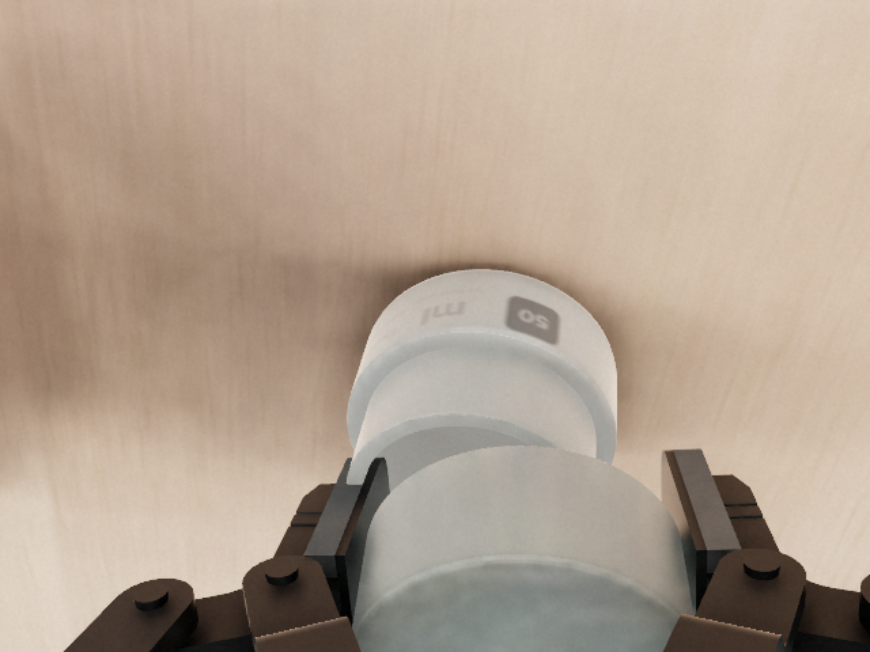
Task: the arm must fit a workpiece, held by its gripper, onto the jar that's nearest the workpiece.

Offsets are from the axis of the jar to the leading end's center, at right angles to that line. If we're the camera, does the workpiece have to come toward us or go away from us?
toward us
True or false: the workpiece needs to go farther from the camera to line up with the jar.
False
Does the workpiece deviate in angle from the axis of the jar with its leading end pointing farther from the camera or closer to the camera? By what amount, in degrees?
1° farther
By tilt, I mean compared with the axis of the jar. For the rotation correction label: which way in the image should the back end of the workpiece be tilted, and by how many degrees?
Left, 4°
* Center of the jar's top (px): [468, 508]
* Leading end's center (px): [522, 561]
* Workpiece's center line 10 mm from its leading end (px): [522, 609]
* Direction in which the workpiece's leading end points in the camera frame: [0.07, -0.59, 0.81]
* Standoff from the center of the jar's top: 8.7 mm
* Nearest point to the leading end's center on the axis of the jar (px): [462, 546]
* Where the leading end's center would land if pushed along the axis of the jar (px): [525, 523]
